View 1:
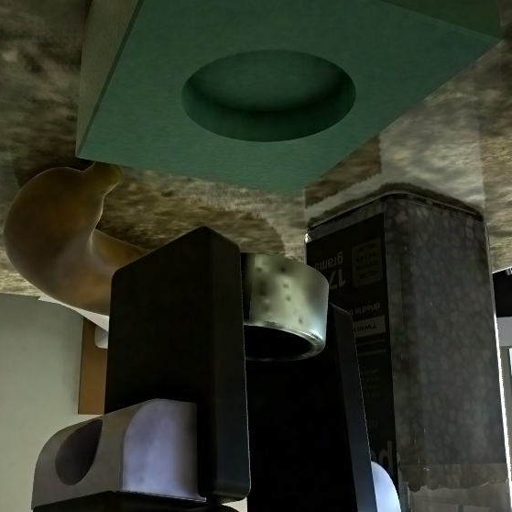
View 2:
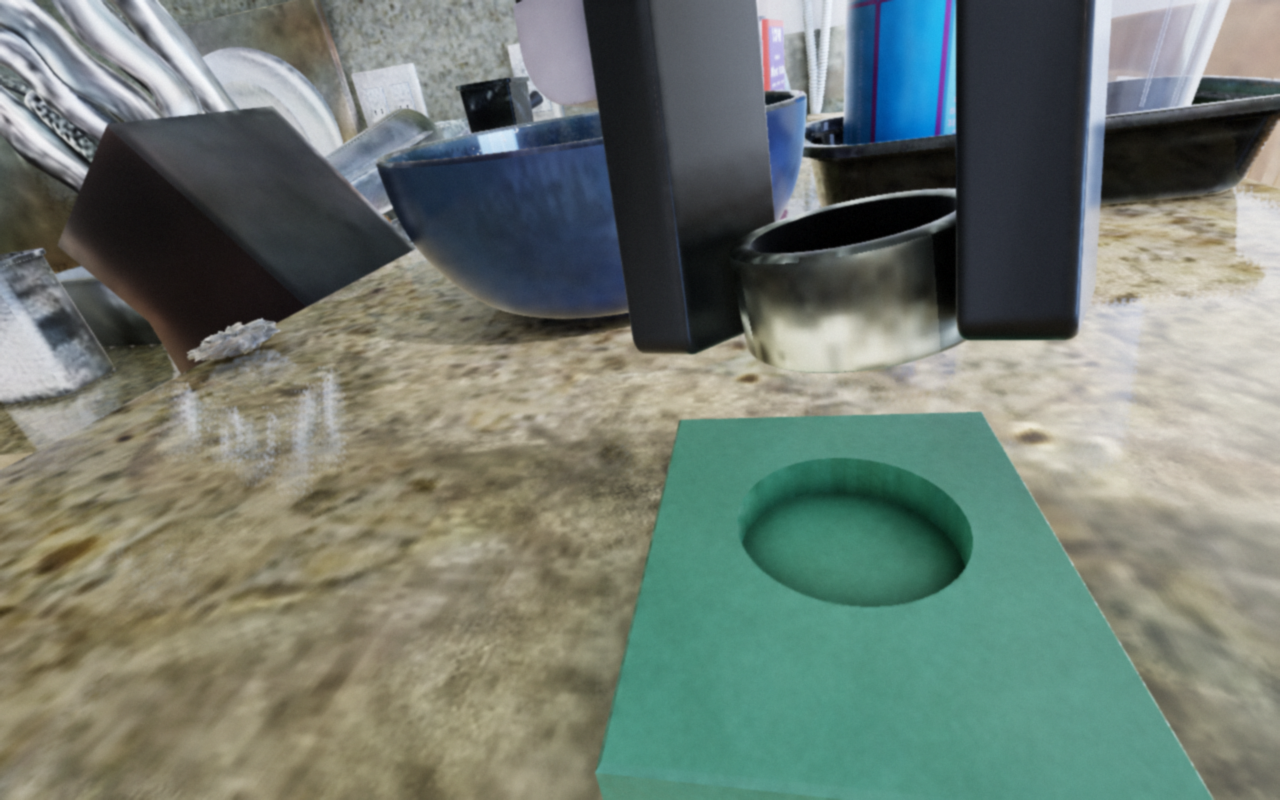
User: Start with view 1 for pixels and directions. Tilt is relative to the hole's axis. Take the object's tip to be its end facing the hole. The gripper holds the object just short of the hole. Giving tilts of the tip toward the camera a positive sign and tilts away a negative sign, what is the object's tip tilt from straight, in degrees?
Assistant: -6°
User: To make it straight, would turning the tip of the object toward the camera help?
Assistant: Yes
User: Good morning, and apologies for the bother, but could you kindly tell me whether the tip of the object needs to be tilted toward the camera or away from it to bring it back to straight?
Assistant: Toward
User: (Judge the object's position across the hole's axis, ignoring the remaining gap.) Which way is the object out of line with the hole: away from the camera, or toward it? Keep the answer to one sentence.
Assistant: It is out of line away from the camera.
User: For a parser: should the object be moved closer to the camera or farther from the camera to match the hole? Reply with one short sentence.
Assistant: It should be moved closer to the camera.
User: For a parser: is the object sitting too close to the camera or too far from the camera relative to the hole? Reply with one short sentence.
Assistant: It is too far from the camera.
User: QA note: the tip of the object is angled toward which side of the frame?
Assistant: Right
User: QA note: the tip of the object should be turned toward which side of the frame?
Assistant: Left
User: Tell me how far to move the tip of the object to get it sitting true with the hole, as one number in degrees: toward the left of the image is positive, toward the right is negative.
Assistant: 6°
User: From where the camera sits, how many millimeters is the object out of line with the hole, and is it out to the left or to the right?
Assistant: 2 mm, to the left
